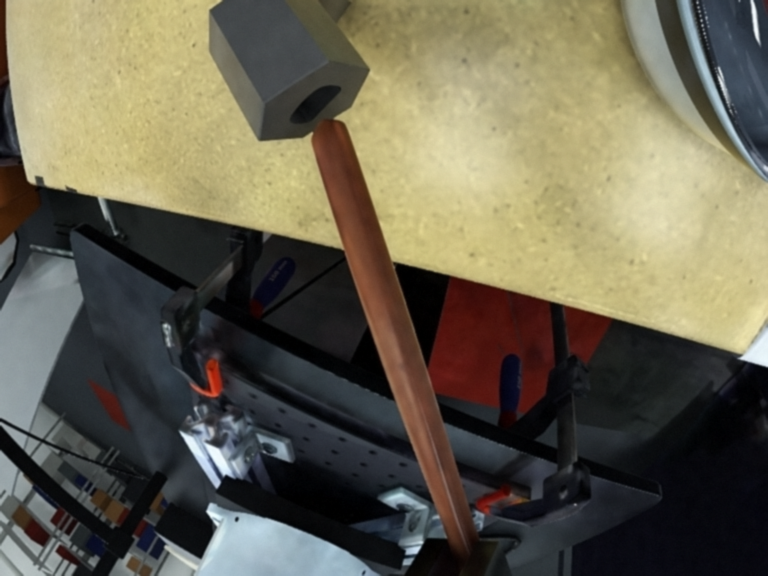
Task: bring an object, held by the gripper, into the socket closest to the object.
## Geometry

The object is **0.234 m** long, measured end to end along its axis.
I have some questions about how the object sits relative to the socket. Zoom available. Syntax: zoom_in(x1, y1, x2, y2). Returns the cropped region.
zoom_in(250, 40, 450, 240)
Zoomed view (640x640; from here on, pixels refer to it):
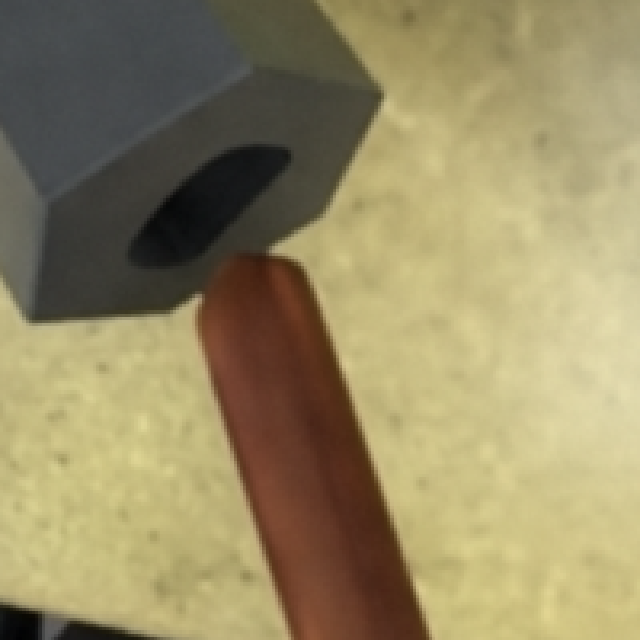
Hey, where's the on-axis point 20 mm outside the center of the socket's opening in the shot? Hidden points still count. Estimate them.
[316, 385]
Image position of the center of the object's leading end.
[236, 258]
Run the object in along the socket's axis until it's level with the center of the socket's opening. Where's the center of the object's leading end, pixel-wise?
[204, 208]
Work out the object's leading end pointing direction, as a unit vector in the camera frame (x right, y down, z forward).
[-0.31, -0.95, 0.02]
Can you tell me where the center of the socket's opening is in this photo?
[203, 208]
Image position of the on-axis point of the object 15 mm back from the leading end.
[284, 408]
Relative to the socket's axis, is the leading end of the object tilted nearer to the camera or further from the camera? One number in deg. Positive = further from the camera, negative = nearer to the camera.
5
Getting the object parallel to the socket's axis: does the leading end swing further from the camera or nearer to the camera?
Nearer
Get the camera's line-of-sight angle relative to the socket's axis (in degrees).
63
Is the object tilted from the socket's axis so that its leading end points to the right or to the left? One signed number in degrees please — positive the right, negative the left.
12
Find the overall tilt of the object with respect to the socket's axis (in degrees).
13
